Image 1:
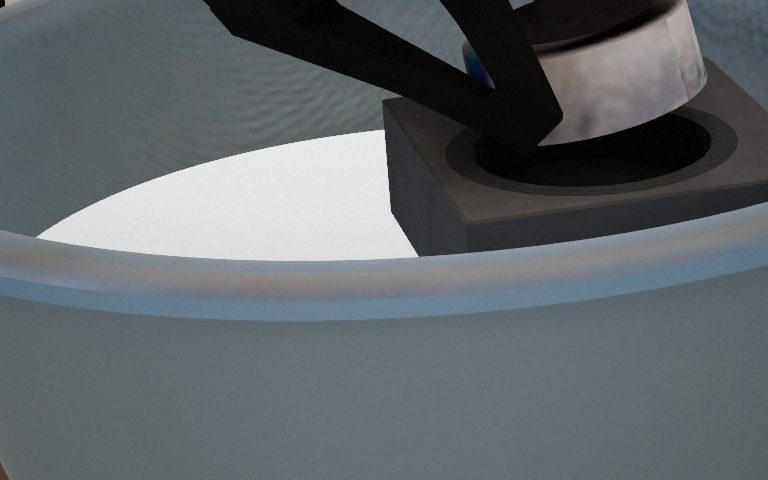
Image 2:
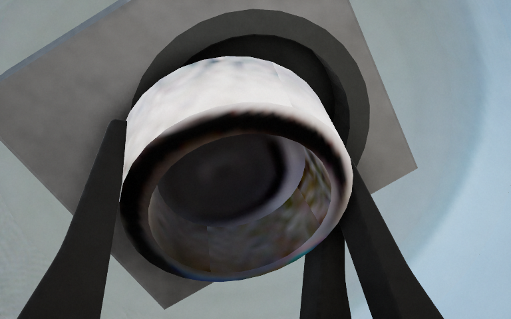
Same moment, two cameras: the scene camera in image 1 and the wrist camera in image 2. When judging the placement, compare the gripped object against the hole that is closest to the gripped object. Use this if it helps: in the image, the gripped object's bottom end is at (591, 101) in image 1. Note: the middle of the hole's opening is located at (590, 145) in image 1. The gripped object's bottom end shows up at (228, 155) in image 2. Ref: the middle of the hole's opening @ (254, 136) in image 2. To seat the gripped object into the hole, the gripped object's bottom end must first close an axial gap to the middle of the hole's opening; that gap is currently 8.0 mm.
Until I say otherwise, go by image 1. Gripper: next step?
Tilt the gripped object's rear end 10 degrees right, pivoting on its leading end. Move the gripped object 1 mm left and 9 mm to the near side. Then slide it straight in.

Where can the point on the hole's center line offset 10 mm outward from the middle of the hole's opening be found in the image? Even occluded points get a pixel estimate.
(588, 104)

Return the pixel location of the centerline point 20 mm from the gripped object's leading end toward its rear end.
(572, 21)

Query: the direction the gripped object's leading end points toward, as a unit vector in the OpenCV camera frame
[0.25, 0.91, 0.32]

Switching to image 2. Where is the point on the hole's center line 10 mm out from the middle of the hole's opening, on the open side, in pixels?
(261, 151)

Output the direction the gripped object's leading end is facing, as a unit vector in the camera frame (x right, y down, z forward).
[-0.20, -0.59, 0.79]

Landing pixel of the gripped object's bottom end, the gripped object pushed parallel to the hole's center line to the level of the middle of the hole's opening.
(224, 143)

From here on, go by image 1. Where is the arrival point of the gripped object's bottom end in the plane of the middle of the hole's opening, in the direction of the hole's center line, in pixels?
(593, 133)

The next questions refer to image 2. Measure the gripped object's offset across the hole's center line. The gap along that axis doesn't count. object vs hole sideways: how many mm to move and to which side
8 mm, right
